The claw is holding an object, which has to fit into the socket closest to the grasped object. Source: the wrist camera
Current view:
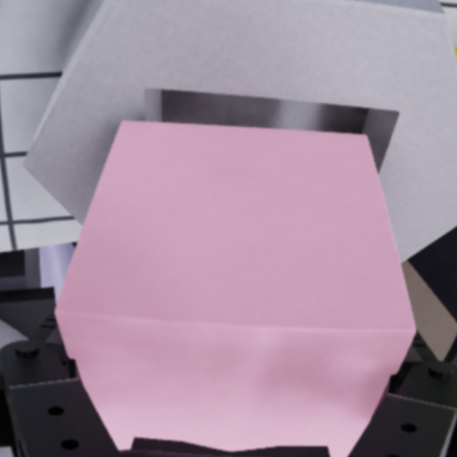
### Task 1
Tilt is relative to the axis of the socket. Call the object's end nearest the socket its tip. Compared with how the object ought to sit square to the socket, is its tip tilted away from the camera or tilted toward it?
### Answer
Away from the camera
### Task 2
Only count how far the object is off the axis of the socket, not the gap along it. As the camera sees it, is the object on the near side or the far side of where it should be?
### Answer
the far side
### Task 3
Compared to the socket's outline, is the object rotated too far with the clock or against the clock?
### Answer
against
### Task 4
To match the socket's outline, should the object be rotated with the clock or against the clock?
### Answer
with
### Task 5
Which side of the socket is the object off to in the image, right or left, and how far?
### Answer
Left, 7 mm
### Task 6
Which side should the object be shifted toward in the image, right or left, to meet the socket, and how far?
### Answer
Right, 7 mm
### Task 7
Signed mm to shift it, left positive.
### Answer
-7 mm
